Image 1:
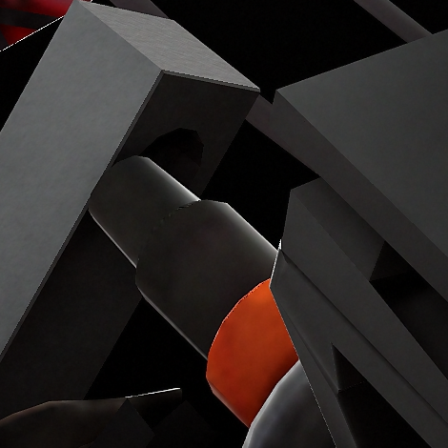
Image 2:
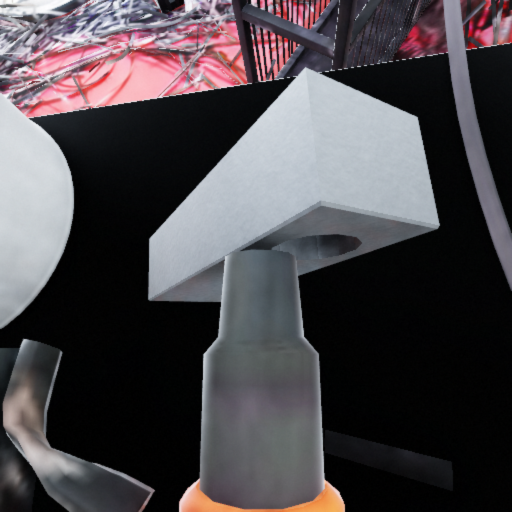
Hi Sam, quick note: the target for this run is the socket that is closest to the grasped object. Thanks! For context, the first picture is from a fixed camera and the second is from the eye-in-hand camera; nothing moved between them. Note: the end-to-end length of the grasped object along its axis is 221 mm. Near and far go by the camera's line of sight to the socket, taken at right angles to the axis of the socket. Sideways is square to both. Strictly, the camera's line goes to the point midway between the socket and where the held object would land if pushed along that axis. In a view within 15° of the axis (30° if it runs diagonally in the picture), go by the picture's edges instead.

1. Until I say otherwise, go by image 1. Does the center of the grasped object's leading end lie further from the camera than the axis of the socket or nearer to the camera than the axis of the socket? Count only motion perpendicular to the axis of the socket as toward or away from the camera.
nearer
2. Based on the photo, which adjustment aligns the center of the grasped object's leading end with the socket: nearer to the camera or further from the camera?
further
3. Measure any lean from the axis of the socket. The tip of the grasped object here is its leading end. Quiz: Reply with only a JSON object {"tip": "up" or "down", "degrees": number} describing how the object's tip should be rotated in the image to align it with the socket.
{"tip": "down", "degrees": 3}
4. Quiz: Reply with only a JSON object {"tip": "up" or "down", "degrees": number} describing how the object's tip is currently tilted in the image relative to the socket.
{"tip": "up", "degrees": 3}
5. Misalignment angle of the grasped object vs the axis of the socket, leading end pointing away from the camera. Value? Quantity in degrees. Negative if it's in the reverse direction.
2
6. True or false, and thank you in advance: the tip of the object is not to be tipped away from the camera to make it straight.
True
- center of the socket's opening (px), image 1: (162, 173)
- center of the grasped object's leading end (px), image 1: (121, 189)
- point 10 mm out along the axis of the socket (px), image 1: (200, 205)
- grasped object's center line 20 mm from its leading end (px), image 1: (193, 258)
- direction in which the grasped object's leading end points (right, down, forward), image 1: [-0.60, -0.57, 0.56]
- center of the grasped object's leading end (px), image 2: (260, 258)
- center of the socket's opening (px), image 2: (315, 248)
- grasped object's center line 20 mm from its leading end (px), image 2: (261, 365)
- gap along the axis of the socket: 2.4 mm
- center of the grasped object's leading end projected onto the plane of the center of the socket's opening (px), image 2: (259, 247)
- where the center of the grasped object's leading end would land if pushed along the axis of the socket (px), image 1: (112, 181)
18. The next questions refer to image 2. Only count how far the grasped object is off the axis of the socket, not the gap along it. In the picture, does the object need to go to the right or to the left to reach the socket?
It needs to go to the right.
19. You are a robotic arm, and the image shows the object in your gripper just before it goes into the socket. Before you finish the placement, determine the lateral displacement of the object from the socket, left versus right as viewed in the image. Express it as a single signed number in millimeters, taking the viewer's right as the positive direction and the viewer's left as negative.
-11.1 mm
